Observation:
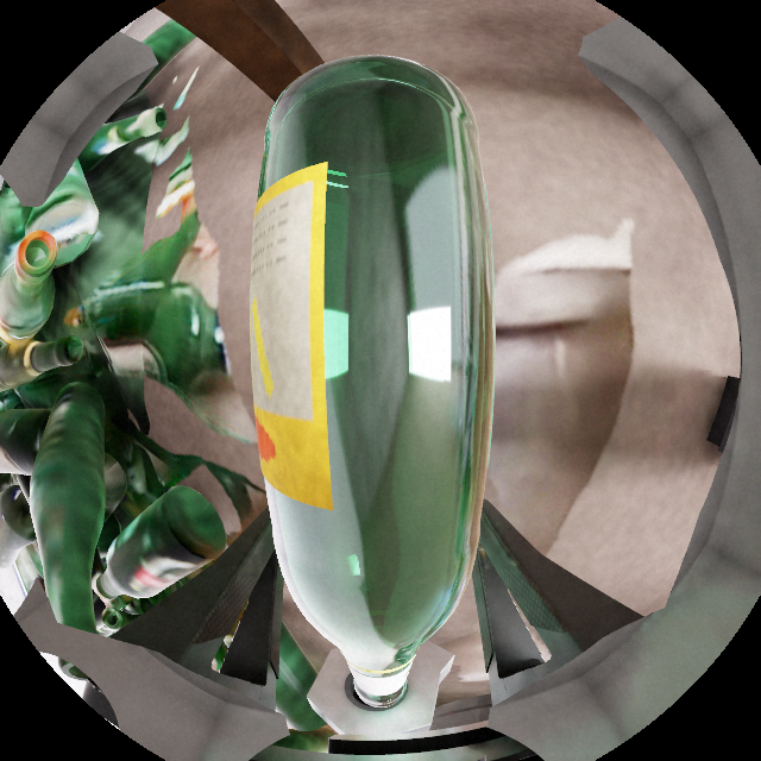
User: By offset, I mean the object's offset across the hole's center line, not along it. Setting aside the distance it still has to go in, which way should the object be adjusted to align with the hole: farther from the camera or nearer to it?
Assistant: Farther

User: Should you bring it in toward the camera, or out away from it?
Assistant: Out away from it

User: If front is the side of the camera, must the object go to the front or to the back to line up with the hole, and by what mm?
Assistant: To the back, 3.7 mm.

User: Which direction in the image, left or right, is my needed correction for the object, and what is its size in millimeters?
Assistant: Left, 2.5 mm

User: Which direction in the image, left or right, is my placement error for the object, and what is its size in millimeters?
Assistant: Right, 2.5 mm

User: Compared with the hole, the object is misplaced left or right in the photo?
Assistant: Right
